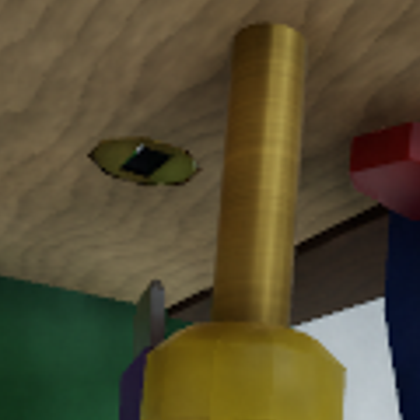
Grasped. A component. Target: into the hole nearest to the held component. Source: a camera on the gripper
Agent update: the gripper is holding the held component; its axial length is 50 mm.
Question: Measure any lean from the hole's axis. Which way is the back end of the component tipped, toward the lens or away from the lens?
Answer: Toward the lens
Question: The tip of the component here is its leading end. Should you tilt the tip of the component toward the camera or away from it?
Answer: toward
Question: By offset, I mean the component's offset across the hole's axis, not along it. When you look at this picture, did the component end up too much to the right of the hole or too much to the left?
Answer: right
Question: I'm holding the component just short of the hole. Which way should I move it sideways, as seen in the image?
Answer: Left.
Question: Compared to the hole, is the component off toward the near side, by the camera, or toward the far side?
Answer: Toward the far side, 6.4 mm.
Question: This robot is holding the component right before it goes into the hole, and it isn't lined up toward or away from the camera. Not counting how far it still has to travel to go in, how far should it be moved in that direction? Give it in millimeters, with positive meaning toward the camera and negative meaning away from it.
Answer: +6.4 mm
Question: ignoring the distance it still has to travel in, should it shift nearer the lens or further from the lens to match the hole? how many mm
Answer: nearer the lens, 6.4 mm
